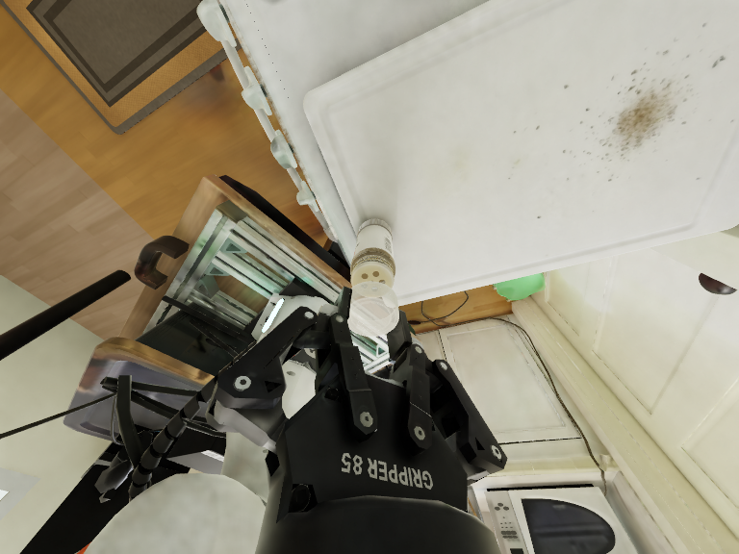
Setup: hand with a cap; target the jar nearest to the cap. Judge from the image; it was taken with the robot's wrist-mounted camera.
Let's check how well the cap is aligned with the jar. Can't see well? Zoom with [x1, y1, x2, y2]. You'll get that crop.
[320, 250, 420, 350]
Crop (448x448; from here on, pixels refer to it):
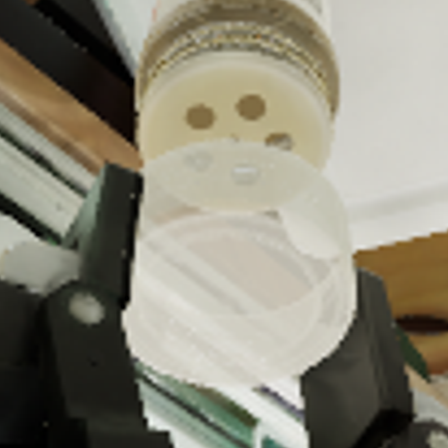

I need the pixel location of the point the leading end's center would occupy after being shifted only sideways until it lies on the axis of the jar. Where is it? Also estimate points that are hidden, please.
(231, 214)

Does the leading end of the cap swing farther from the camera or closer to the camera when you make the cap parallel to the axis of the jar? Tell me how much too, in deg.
1° closer

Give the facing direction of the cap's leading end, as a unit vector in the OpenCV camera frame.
[0.03, -0.56, 0.83]

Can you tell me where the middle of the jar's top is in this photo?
(234, 142)

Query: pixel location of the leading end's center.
(230, 235)

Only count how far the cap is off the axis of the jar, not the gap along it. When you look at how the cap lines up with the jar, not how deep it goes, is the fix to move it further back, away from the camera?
No

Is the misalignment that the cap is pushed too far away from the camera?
Yes

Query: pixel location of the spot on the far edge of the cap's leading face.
(226, 319)

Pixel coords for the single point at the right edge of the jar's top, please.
(333, 146)

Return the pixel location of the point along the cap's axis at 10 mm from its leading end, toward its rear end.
(229, 272)

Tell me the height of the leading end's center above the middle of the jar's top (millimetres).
22.6

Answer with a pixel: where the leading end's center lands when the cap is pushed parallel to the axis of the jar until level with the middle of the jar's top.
(233, 162)

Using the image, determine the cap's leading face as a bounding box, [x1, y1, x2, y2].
[111, 139, 348, 319]
